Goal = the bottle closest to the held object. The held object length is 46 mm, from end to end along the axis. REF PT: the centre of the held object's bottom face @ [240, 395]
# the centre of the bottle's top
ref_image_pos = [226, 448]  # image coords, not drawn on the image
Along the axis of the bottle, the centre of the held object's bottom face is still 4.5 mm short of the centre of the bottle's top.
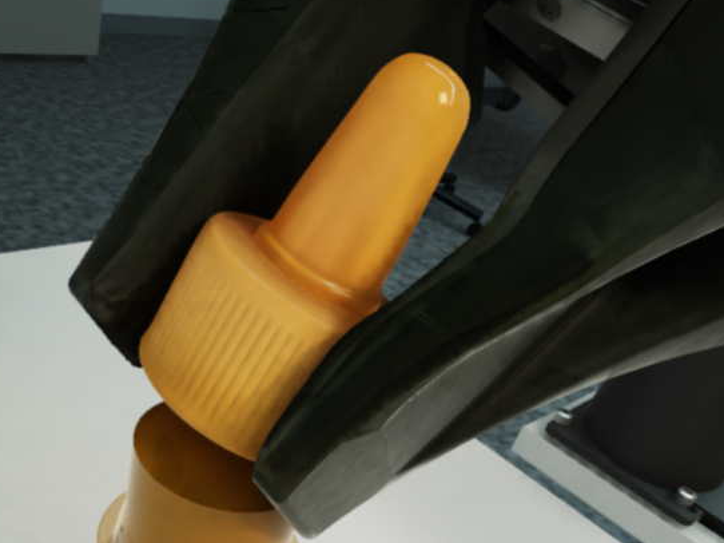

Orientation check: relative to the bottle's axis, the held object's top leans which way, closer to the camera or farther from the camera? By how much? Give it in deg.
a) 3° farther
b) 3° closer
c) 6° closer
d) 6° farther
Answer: d

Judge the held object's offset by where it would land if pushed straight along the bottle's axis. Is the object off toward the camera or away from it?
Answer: away

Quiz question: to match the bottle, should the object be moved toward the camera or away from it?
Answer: Toward it

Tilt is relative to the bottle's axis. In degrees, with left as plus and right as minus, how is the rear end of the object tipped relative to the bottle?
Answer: -16°

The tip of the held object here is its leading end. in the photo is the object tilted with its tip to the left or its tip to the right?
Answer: left
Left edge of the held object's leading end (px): [140, 340]
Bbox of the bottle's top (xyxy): [133, 394, 316, 513]
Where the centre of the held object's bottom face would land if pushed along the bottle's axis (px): [233, 422]
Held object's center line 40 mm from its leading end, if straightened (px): [318, 86]
